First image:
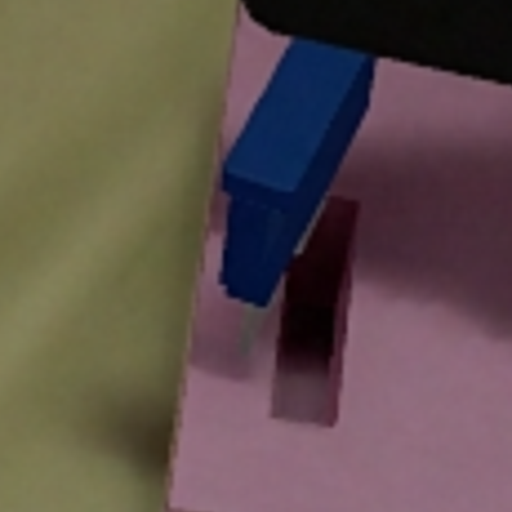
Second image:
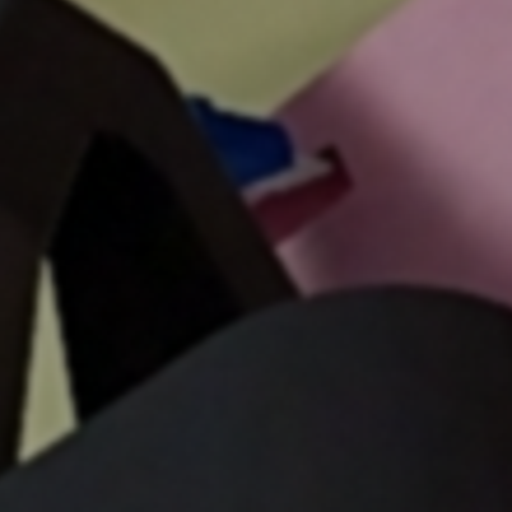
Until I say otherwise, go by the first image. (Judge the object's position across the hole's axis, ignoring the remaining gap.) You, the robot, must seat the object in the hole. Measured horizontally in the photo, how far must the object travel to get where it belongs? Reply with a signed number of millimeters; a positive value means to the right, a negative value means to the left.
+2.4 mm
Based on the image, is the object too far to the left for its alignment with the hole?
Yes
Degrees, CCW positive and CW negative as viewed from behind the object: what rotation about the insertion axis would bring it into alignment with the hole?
15.5°
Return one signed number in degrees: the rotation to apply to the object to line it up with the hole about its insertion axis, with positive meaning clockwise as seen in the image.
-15.5
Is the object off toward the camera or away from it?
away
